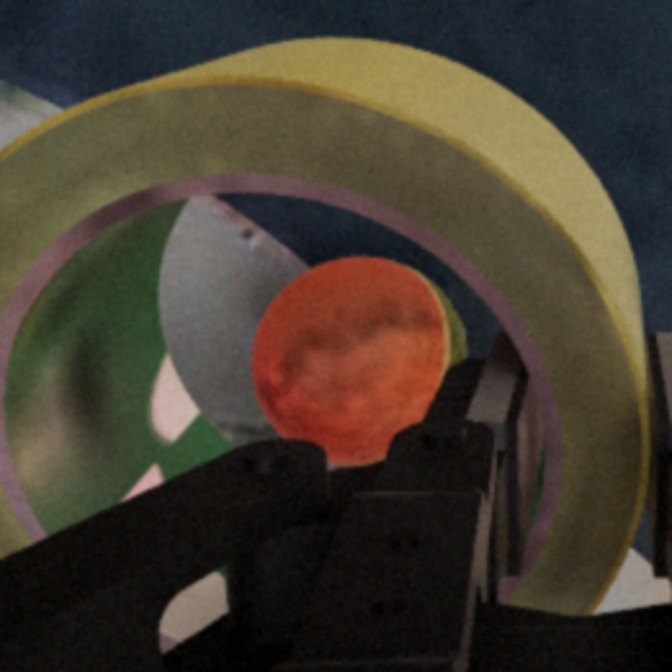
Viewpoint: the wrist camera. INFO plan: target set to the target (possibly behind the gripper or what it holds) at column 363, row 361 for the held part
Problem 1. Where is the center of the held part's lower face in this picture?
(362, 323)
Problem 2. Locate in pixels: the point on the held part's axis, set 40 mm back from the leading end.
(294, 426)
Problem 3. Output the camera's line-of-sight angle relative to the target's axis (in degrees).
1 deg
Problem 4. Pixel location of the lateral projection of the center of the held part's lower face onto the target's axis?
(366, 361)
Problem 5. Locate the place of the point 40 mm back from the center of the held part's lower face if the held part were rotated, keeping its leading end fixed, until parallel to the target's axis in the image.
(367, 314)
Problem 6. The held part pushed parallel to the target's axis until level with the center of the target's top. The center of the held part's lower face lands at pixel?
(360, 328)
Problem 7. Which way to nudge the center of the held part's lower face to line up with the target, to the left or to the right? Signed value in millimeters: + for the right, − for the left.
0.8
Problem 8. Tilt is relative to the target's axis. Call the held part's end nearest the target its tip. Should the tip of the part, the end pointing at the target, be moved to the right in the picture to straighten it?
No
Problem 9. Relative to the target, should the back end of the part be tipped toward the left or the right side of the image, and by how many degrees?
Toward the right side, 14 degrees
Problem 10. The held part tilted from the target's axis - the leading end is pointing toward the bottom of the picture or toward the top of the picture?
up
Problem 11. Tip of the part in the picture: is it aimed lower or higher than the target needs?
higher
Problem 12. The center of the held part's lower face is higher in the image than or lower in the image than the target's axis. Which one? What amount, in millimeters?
higher, 7.0 mm
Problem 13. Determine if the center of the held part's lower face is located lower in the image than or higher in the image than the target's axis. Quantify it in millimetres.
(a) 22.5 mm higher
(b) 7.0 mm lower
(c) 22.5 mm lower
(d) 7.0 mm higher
d
